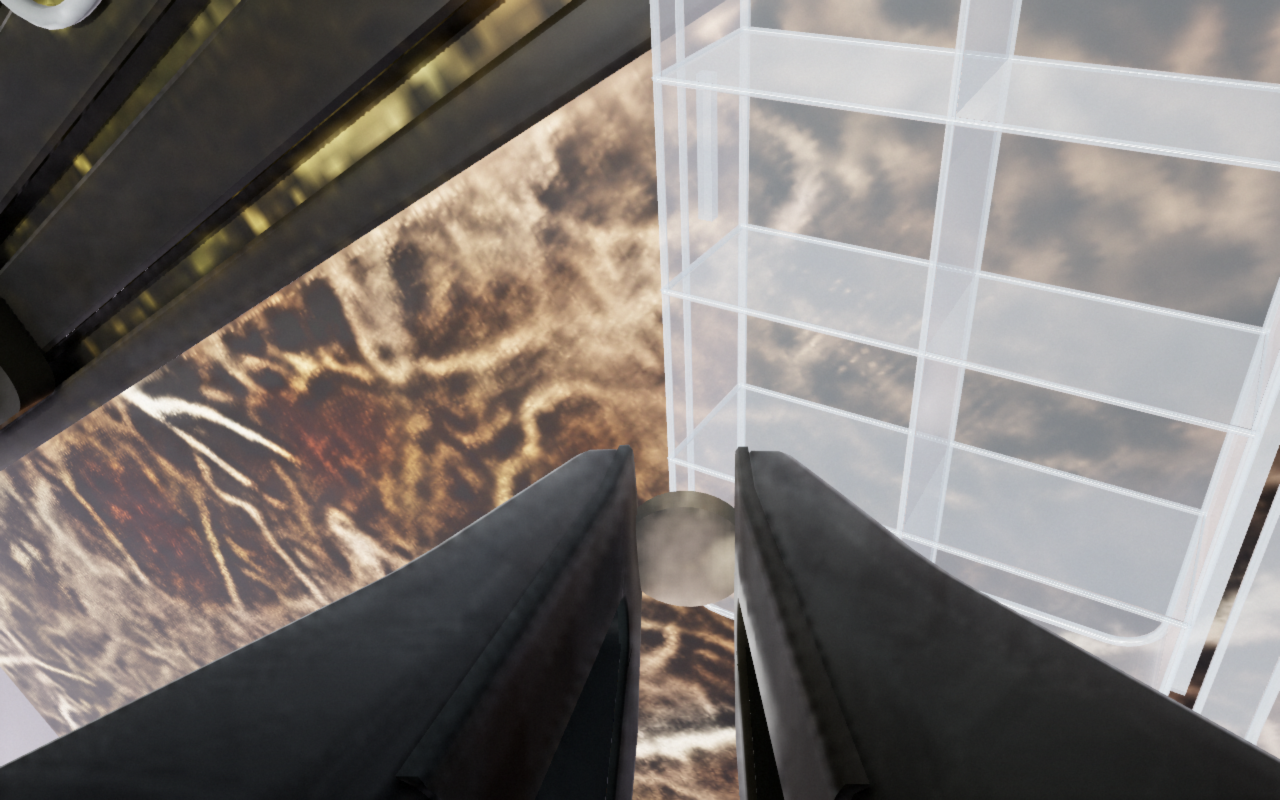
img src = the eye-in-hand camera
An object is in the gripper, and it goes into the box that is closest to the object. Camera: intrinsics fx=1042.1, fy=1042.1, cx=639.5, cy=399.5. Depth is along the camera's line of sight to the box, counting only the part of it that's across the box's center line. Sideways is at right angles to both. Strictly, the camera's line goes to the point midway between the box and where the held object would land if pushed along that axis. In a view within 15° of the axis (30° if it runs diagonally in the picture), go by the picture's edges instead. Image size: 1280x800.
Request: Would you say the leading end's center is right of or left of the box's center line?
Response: right

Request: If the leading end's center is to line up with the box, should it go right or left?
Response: left

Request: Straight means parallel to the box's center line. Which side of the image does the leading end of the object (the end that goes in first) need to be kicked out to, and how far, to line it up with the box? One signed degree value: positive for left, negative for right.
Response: -20°

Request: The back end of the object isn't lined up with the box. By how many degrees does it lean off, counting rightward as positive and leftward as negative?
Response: +20°

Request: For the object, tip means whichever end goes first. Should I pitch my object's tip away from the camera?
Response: No.

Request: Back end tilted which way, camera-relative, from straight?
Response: Toward the camera.

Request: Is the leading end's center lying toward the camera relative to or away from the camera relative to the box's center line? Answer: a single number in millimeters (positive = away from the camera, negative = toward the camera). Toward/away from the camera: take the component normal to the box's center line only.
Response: 15.7
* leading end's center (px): (687, 533)
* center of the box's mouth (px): (788, 217)
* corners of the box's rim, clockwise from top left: (659, 83), (946, 124), (918, 350), (666, 289)
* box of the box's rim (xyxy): [659, 83, 946, 350]
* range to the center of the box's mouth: 11.0 cm
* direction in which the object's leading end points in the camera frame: [0.08, -0.53, 0.84]
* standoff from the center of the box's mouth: 27.3 mm
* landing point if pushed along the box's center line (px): (803, 390)
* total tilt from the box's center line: 26 deg
